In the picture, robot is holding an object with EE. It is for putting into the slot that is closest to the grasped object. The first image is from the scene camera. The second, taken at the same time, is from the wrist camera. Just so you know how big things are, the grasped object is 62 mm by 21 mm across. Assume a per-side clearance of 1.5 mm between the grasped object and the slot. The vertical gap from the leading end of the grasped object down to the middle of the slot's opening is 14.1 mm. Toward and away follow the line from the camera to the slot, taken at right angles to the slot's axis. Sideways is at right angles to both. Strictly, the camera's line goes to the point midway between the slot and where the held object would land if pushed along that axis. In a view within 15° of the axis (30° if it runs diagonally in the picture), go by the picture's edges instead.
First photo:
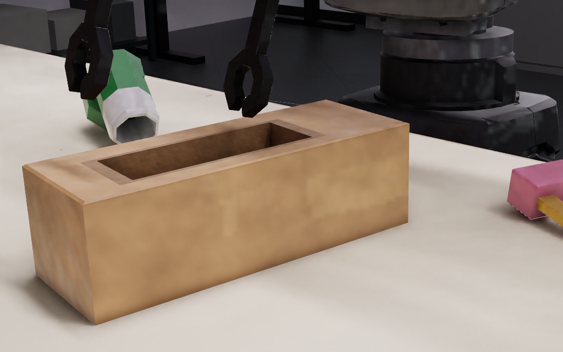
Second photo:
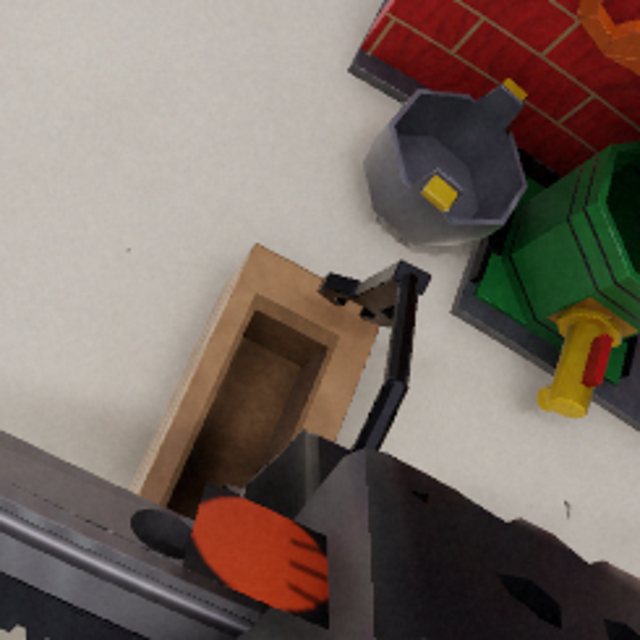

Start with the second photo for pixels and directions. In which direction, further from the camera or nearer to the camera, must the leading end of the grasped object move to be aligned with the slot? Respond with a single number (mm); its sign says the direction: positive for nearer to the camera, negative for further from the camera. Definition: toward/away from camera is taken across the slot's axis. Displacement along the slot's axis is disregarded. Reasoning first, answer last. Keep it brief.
The second photo: leading end at [304, 404], slot at [248, 430]
The first photo: leading end at [166, 105], slot at [207, 148]
Let g be the gap along the axis, d the offset away from the second photo's camera, and s the offset downward in the second photo
s ≈ 1.1 mm
In the second photo it looks 16.0 mm out along the axis: 0.31 g + 0.95 d - 0.01 s = 16.0
In the first photo it looks 14.2 mm out along the axis: 0.96 g + 0.03 d + 0.29 s = 14.2
Solving: g = 14.1 mm, d = 12.3 mm
Answer: 12.3

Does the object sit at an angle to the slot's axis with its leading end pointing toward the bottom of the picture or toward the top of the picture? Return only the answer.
up

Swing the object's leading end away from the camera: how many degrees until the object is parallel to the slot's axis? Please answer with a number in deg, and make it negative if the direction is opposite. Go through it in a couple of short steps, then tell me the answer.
Leading end at [304, 404]
50 mm back along its center line: [342, 411]
If it were straight, that would be at [388, 358]
The difference has a component of 60.5 px nearer to the camera
At about 4.5 px/mm, that's 60.5 / 4.5 = 13.4 mm
Its rear end leans asin(13.4 / 50) = 16° that way, so its leading end points further from the camera
Answer: -16
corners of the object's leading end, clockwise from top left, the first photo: [66, 89], [236, 109], [255, 119], [82, 100]
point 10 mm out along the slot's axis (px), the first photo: [205, 117]
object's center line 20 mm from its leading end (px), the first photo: [179, 42]
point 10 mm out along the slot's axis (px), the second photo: [258, 424]
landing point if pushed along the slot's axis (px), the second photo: [287, 413]
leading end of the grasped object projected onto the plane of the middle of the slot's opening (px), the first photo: [169, 148]

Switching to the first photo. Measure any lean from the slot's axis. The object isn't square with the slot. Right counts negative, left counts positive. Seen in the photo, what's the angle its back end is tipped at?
-16°

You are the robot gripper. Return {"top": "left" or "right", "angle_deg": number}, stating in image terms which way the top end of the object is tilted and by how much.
{"top": "right", "angle_deg": 16}

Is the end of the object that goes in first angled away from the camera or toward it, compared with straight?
toward

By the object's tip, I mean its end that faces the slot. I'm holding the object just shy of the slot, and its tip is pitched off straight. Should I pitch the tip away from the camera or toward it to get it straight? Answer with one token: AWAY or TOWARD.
AWAY
